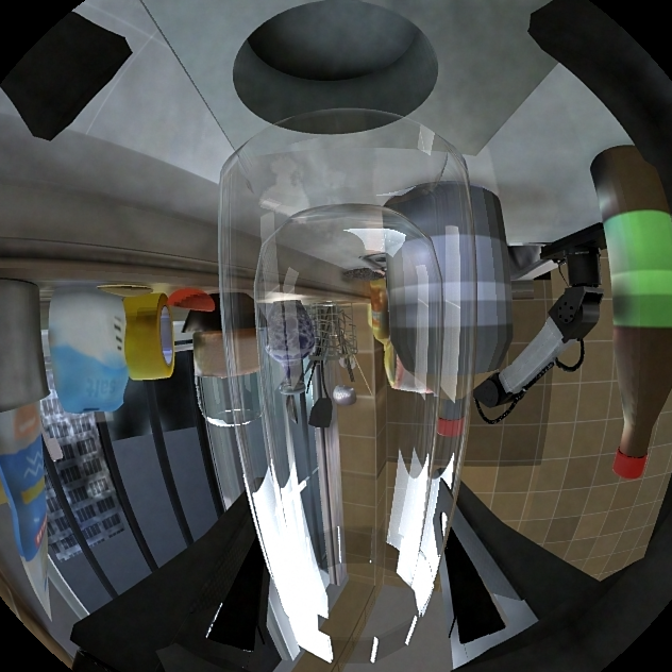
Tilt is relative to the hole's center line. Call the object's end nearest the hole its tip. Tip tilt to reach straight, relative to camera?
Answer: 5° away from the camera.
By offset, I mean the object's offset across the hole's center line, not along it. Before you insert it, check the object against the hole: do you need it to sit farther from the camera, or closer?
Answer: Farther
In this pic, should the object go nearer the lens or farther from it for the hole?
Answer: Farther
